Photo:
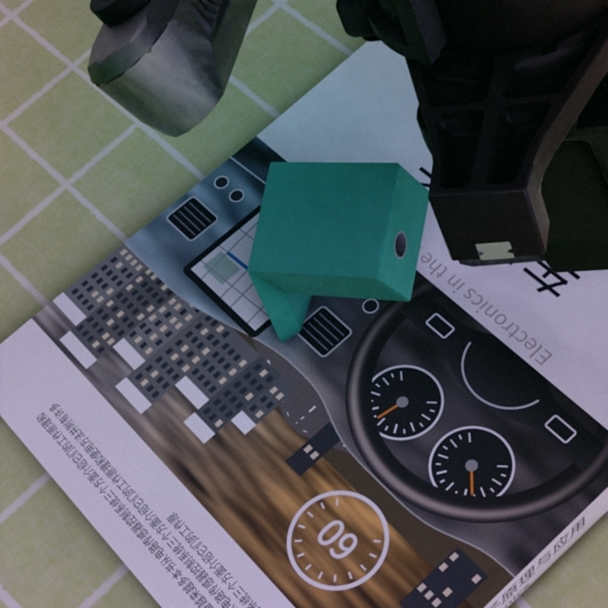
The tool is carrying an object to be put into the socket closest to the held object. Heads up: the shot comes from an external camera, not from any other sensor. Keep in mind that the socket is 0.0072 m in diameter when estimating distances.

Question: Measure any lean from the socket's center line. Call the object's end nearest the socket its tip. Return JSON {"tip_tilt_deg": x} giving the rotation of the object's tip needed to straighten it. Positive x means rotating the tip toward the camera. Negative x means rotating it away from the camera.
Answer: {"tip_tilt_deg": -7}

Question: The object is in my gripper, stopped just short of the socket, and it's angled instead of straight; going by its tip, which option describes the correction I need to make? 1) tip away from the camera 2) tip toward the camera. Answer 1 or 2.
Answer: 1

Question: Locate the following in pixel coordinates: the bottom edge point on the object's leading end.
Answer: (460, 265)

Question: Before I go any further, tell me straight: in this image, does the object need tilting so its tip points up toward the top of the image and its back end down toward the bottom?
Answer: Yes

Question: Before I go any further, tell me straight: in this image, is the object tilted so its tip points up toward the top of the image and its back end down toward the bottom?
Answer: No

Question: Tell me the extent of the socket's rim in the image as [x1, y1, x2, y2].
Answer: [395, 232, 406, 256]

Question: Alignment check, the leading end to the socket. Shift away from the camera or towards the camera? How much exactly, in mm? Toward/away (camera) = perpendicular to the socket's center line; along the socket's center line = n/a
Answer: 0.1 mm towards

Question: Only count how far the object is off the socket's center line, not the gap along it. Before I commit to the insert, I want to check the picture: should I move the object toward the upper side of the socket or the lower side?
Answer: Move it toward the upper side in the picture.

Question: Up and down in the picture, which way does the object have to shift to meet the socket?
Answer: Up

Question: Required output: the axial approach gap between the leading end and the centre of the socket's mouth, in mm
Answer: 19.2

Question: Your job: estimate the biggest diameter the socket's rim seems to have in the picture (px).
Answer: 24

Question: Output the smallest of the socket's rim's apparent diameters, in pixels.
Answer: 11

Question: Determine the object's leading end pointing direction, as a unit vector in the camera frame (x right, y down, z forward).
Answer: [-0.92, 0.07, 0.40]

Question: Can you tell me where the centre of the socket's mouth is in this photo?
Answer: (400, 244)

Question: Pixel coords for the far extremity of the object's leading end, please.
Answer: (462, 257)

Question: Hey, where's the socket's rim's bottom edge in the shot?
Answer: (400, 257)
